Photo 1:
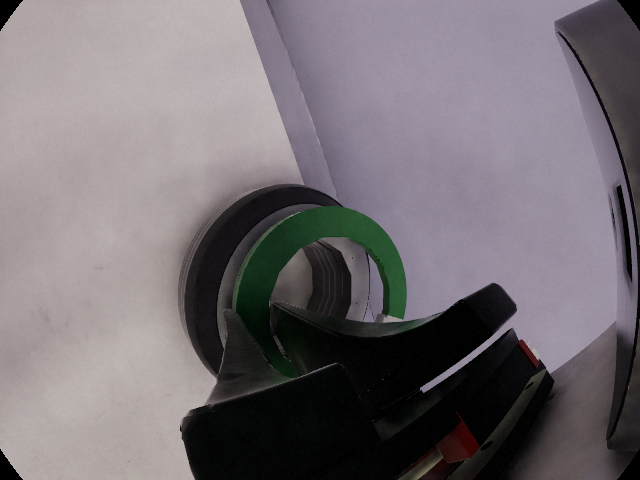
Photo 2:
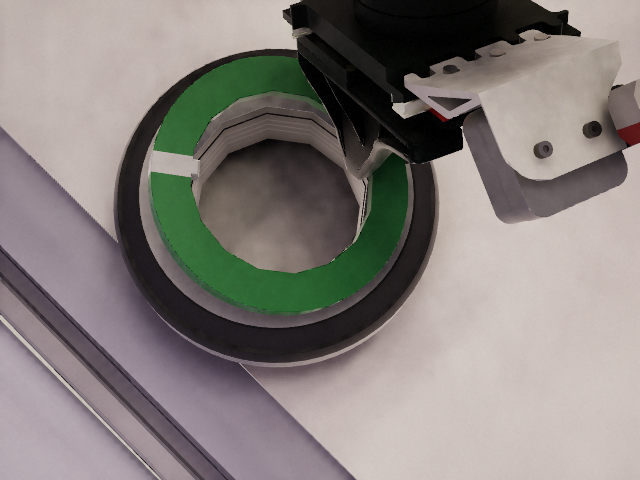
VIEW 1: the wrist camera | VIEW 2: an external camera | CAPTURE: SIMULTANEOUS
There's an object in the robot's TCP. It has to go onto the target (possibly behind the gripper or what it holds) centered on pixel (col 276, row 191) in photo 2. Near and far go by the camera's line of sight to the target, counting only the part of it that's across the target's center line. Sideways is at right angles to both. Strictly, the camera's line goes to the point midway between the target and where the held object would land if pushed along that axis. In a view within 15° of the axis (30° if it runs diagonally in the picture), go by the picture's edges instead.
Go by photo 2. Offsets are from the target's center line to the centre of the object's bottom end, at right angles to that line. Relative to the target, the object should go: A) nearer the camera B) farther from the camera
B
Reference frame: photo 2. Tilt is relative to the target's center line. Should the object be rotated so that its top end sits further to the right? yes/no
no
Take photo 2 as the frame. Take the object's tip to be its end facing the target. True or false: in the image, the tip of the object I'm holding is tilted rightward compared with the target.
False
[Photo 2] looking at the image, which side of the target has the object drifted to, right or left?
right
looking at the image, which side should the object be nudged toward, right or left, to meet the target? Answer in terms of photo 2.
left
